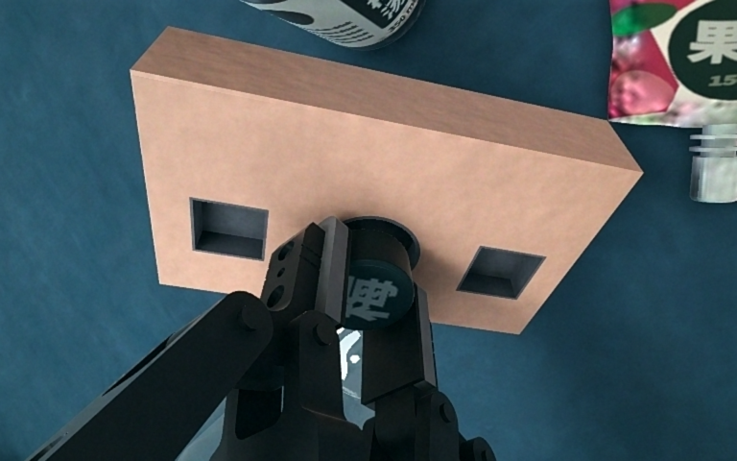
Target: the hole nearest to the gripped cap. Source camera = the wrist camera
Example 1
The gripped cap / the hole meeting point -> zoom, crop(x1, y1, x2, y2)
crop(280, 160, 480, 360)
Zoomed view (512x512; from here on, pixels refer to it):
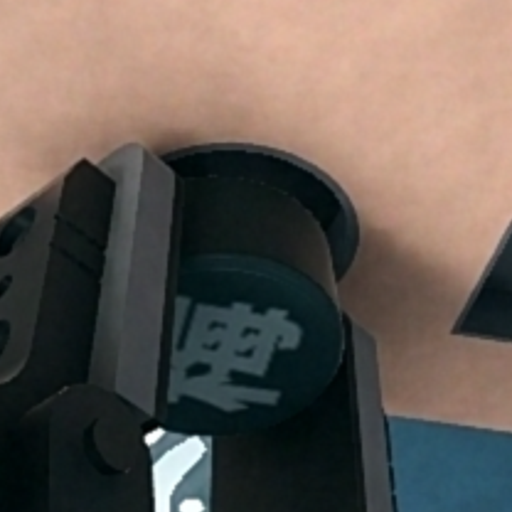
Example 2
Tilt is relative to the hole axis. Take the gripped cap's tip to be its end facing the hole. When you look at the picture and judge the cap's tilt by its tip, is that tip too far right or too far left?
The tip is too far left.
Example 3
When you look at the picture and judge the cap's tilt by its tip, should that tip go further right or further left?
The tip should go further right.
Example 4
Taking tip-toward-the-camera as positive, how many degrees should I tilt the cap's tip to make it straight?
5 degrees
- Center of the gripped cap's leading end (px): (211, 269)
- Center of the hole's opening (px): (229, 239)
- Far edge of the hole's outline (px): (227, 316)
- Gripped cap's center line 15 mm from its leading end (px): (216, 357)
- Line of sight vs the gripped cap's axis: 42 degrees
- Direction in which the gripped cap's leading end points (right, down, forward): [-0.05, -0.61, 0.79]
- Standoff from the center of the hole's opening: 5.4 mm
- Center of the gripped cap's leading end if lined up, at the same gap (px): (229, 270)
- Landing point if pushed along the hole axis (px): (212, 237)
